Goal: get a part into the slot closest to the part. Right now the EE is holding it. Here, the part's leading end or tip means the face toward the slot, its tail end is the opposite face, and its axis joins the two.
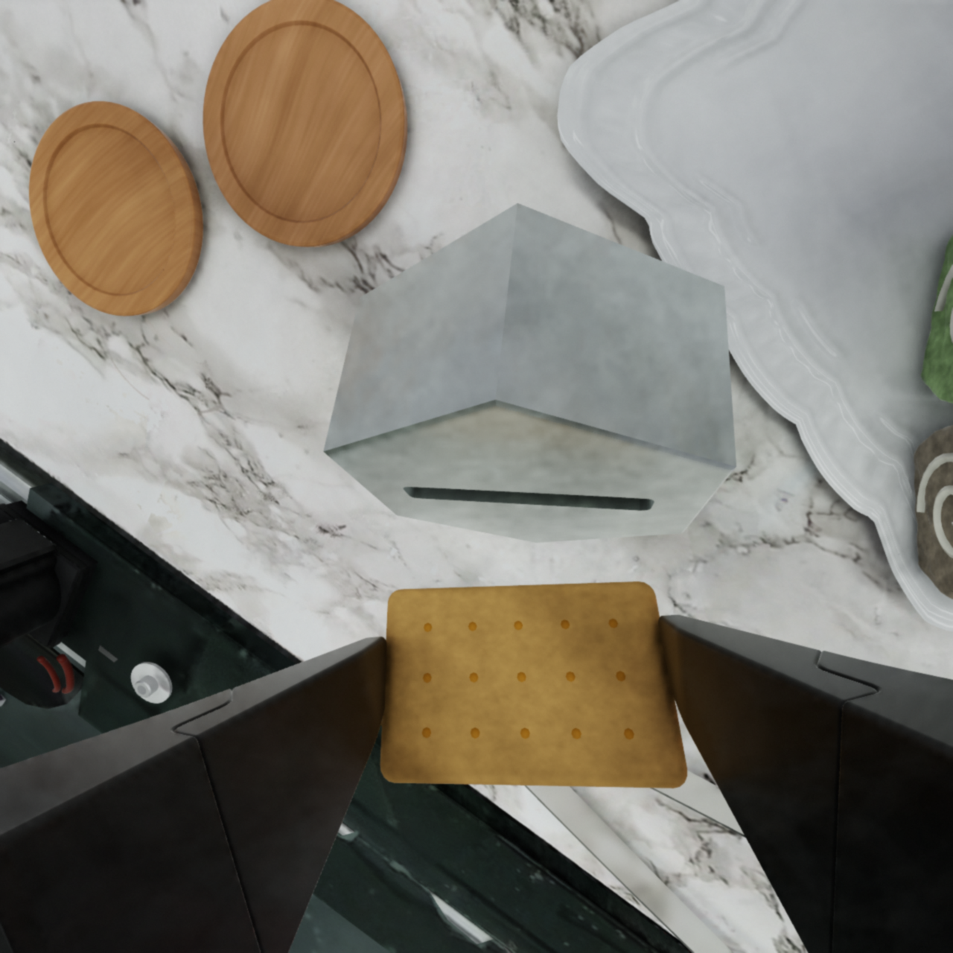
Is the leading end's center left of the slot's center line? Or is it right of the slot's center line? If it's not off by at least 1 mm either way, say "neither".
neither
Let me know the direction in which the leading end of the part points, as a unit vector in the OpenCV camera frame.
[0.00, -0.91, 0.42]
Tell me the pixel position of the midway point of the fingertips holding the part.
(524, 642)
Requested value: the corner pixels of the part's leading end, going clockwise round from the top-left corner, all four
(388, 587), (652, 579), (646, 586), (398, 594)
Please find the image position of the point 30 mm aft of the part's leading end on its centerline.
(522, 740)
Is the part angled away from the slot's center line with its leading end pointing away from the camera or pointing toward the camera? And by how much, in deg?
away, 5 deg
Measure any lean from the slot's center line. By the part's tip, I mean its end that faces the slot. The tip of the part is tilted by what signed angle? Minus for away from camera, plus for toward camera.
-5°
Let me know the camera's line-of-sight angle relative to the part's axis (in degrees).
78 deg
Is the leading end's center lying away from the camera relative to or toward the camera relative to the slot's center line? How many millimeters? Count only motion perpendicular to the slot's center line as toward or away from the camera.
toward, 2.5 mm
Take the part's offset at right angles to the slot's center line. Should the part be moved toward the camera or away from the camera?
away from the camera
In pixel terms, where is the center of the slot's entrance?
(523, 498)
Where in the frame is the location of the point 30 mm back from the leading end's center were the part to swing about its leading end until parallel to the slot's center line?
(504, 737)
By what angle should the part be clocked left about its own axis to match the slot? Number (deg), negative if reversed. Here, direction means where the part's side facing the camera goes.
+2
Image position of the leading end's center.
(517, 587)
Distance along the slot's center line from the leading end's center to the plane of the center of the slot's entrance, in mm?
21.5 mm
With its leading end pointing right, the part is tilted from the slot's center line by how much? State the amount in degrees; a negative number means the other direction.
-7
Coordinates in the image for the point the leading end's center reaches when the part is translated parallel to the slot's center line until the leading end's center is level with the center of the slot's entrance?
(524, 495)
